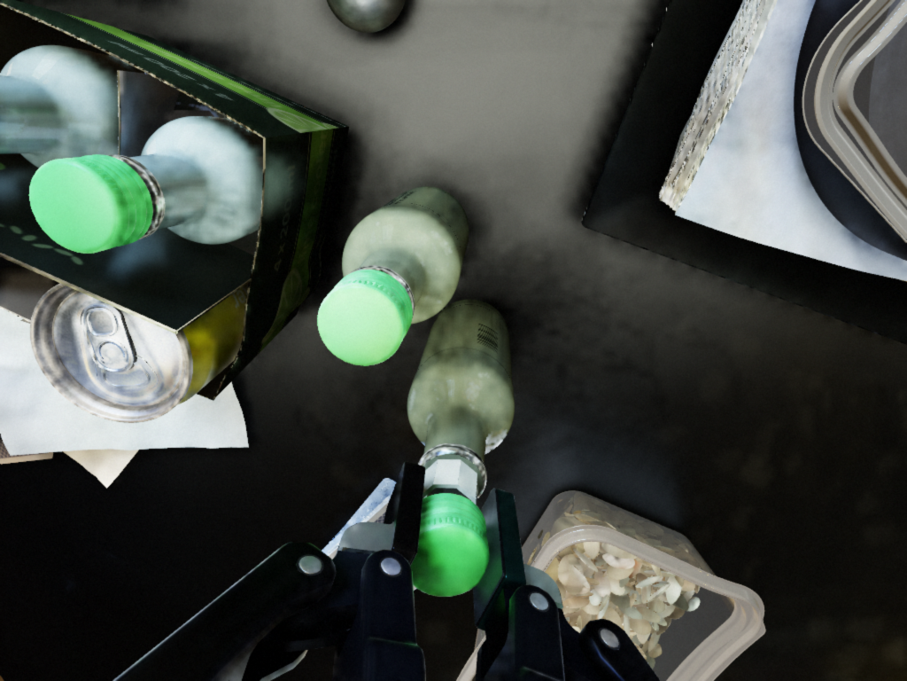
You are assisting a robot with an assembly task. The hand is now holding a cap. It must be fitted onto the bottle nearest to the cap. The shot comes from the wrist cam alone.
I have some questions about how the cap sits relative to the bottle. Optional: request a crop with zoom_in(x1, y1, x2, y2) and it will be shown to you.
zoom_in(350, 440, 500, 590)
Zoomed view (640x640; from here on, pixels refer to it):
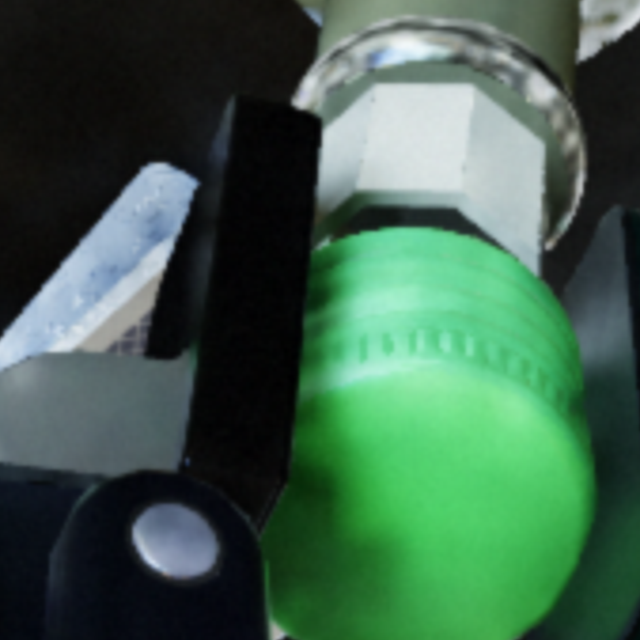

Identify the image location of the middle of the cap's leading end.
[403, 367]

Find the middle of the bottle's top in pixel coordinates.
[414, 294]

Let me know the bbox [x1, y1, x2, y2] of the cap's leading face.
[230, 217, 575, 510]

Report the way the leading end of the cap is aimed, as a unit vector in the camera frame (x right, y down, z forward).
[-0.05, -0.30, 0.95]

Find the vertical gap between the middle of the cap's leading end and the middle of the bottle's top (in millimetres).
8.3

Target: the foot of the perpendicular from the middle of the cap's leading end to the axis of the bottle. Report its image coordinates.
[404, 368]

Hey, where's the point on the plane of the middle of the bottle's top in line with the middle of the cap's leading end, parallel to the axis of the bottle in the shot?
[413, 293]

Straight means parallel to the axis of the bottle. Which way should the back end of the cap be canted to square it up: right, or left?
It should be canted left.

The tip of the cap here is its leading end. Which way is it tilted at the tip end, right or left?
left

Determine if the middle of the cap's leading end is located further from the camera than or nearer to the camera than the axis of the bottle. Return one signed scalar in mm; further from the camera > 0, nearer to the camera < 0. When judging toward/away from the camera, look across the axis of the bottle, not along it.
-0.1

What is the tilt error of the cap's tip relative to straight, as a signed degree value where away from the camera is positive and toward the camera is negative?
+5°

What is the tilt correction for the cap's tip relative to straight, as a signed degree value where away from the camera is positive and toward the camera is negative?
-5°

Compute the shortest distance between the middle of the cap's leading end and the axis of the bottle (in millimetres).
0.1
